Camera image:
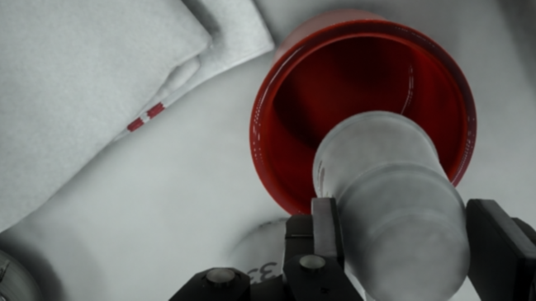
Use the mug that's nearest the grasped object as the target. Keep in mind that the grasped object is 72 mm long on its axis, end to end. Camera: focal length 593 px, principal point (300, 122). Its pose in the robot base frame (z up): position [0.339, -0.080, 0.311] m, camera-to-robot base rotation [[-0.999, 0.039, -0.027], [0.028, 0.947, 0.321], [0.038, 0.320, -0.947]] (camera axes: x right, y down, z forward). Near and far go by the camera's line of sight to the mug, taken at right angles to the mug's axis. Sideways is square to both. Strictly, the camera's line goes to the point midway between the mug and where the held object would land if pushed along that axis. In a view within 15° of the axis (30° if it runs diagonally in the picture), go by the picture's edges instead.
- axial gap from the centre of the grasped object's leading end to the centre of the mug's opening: 25.8 mm
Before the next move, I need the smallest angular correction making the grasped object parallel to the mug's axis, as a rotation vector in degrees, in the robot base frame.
[-4, -1, 0]
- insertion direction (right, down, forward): [-0.04, -0.32, 0.95]
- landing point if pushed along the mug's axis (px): (365, 146)
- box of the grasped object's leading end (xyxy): [312, 110, 437, 229]
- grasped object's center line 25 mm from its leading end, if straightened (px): (387, 202)
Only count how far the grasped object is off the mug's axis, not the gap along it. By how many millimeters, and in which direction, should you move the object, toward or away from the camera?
4.8 mm toward the camera
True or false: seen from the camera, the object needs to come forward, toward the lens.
True
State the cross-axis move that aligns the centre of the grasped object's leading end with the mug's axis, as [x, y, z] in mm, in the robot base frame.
[1.2, -4.7, 0.0]
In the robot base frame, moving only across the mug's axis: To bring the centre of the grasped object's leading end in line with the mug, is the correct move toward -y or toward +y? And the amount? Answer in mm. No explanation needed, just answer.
-y, 4.7 mm
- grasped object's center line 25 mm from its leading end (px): (386, 197)
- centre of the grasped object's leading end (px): (375, 171)
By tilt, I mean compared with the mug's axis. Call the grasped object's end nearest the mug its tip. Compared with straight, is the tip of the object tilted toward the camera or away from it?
The tip is tilted 4° away from the camera.
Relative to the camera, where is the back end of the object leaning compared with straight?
Toward the camera
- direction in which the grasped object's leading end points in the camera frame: [-0.02, -0.25, 0.97]
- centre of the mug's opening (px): (362, 135)
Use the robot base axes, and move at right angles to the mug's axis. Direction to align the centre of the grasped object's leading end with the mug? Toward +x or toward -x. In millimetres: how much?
+x, 1.2 mm
